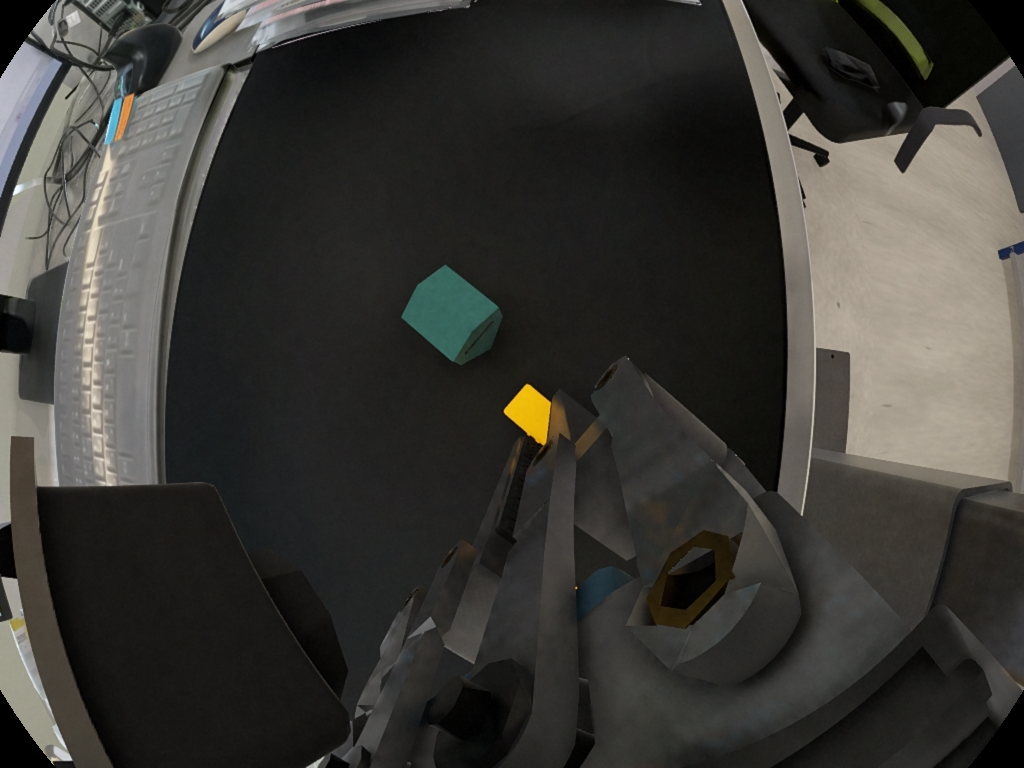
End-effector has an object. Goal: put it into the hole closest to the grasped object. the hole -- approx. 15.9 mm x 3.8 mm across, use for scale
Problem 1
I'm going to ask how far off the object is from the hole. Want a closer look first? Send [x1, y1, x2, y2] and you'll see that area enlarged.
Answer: [400, 280, 570, 450]
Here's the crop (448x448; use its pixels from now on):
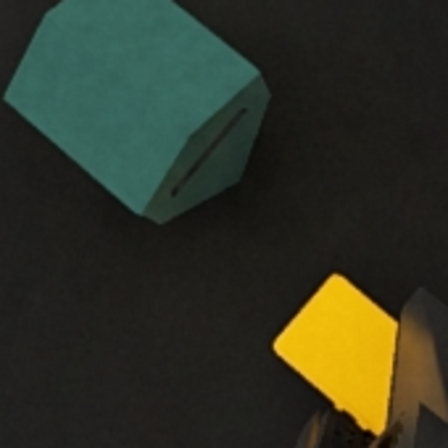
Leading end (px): [303, 309]
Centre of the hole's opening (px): [208, 151]
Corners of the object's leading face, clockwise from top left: [335, 270], [335, 274], [271, 348], [270, 345]
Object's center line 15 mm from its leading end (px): [379, 373]
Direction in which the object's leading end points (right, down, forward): [-0.76, -0.64, 0.14]
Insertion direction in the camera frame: [-0.76, -0.64, 0.09]
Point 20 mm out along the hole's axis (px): [308, 235]
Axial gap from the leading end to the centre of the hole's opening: 26.3 mm
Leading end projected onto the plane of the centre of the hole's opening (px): [173, 199]
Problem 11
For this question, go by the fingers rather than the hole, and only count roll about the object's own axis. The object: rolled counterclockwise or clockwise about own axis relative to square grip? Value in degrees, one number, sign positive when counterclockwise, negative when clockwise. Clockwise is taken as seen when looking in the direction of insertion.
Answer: -20
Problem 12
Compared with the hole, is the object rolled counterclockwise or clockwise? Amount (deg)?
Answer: Clockwise, 8°
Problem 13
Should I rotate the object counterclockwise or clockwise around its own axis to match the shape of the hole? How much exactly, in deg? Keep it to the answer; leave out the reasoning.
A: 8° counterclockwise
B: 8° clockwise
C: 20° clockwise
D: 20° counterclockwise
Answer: A
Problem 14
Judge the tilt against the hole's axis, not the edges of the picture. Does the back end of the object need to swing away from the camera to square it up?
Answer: Yes
